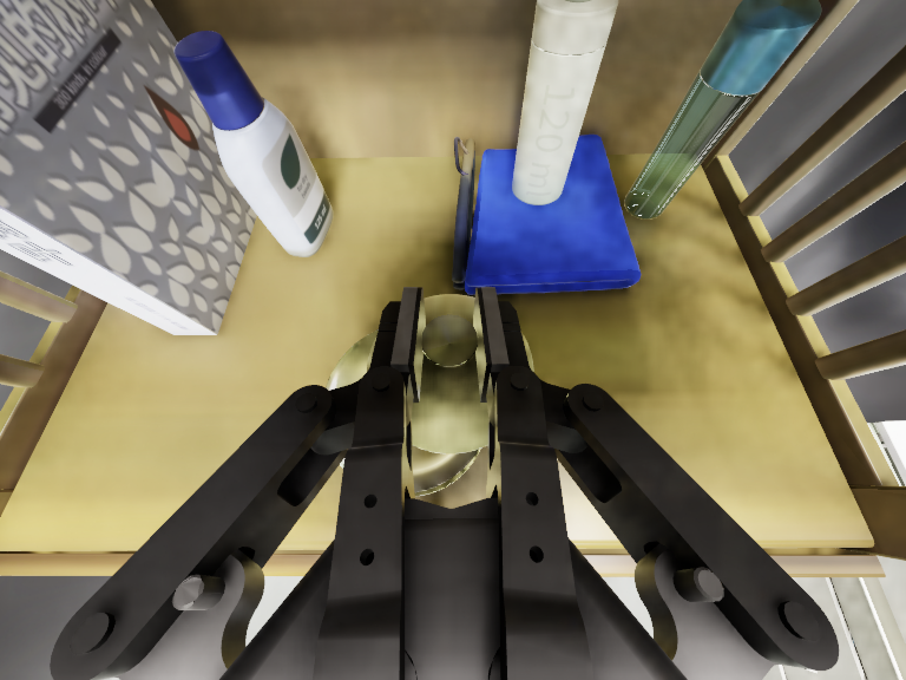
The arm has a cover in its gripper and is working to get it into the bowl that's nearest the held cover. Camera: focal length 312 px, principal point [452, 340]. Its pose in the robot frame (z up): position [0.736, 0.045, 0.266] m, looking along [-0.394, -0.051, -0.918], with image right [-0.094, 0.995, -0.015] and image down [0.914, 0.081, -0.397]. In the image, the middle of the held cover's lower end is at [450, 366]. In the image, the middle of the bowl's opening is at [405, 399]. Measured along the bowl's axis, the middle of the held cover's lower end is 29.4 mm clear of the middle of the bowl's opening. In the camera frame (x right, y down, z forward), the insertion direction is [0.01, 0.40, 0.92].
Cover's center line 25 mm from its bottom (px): [449, 343]
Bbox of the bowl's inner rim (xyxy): [326, 327, 484, 485]
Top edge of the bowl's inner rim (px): [409, 327]
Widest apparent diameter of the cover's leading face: 167 px
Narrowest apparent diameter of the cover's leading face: 157 px
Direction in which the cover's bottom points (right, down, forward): [0.00, 0.41, 0.91]
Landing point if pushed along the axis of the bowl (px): [451, 383]

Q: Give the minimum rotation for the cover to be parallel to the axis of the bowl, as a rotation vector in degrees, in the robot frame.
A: [1, 1, 0]

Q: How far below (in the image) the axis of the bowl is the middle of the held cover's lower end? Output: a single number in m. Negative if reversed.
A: -0.0083

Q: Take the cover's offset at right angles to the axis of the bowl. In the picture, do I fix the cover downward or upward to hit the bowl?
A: Fix it downward in the picture.

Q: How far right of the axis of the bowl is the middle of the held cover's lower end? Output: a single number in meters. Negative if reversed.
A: 0.0242

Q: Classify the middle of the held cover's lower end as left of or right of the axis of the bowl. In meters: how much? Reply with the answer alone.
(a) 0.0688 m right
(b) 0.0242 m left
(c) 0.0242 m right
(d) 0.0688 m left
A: c

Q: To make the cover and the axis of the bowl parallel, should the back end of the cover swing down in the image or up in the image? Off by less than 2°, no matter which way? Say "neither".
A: neither

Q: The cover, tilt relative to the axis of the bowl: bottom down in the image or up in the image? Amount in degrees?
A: Down, 1°

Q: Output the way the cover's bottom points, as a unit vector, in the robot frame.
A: [0.02, -0.01, -1.00]
